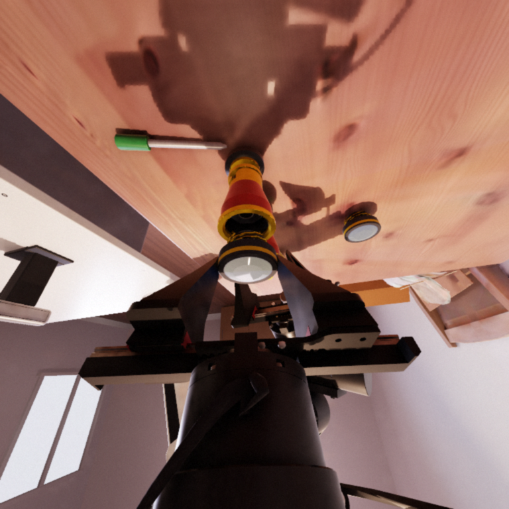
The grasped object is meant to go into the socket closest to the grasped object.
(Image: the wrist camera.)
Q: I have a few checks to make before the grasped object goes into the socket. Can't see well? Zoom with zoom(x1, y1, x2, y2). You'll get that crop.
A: zoom(190, 180, 300, 290)
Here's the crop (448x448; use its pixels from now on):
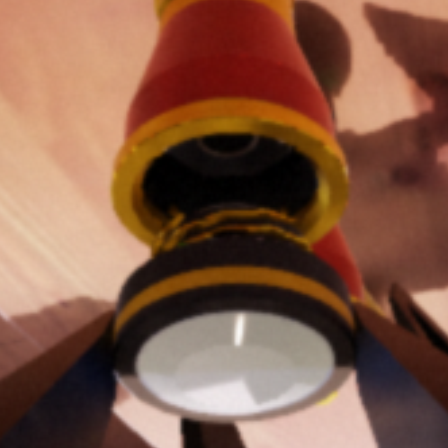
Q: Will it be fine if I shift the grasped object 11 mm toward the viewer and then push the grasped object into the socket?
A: No. Tilt the grasped object's tail end 4.9 degrees away from the viewer, pivoting on its leading end. Then make that move, and slide it straight in.
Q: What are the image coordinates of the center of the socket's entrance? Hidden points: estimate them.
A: (231, 201)
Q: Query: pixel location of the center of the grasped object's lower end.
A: (232, 241)
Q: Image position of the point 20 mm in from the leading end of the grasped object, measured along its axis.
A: (234, 310)
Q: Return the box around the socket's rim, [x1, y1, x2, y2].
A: [134, 134, 325, 255]
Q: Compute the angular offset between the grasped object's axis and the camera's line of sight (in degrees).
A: 49.9
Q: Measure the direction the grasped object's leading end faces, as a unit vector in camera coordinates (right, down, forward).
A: [-0.04, -0.81, 0.58]
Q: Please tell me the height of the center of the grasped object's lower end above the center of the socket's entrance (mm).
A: 3
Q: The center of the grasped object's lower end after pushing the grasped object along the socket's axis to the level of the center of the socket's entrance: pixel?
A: (232, 231)
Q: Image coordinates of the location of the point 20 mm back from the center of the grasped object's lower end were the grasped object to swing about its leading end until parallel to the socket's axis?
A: (234, 314)
